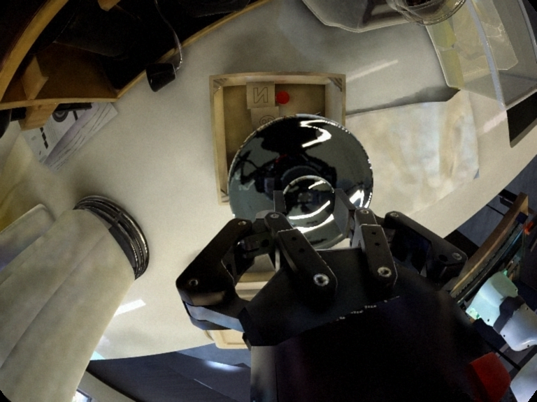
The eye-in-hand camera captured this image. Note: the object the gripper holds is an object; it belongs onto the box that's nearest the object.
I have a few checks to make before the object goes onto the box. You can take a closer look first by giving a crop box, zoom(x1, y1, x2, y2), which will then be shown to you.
zoom(110, 0, 440, 330)
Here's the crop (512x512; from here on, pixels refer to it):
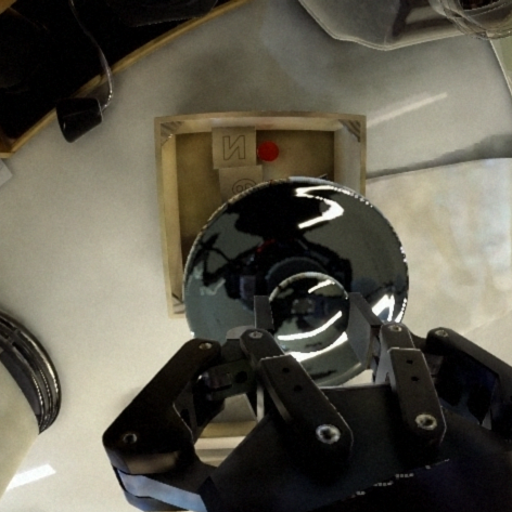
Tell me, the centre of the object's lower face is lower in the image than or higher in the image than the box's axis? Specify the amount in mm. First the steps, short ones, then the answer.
Leading end at (297, 289), box at (265, 215)
Gap along the axis ≈ 25.2 mm
Pushed straight on, it lands at (289, 277)
Its miss has a component of 61.7 px down in the image
Scale that way ≈ 1.56 px/mm
Offset = 61.7 / 1.56 = 39.6 mm
So: Lower, 39.6 mm
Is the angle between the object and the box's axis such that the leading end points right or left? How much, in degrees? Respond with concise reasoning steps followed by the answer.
Leading end at (297, 289)
30 mm back along its center line: (305, 308)
If it were straight, that would be at (308, 309)
The difference has a component of 2.5 px left
At about 1.95 px/mm, that's 2.5 / 1.95 = 1.3 mm
Its tail end leans asin(1.3 / 30) = 2° that way, so its leading end points right
So: Right, 2°
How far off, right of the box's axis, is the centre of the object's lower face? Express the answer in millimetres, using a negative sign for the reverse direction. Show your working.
Leading end at (297, 289), box at (265, 215)
Gap along the axis ≈ 25.2 mm
Pushed straight on, it lands at (289, 277)
Its miss has a component of 26.0 px right
Scale that way ≈ 1.58 px/mm
Offset = 26.0 / 1.58 = 16.5 mm
So: 16.5
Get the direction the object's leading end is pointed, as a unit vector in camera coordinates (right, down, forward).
[-0.01, -0.36, 0.93]
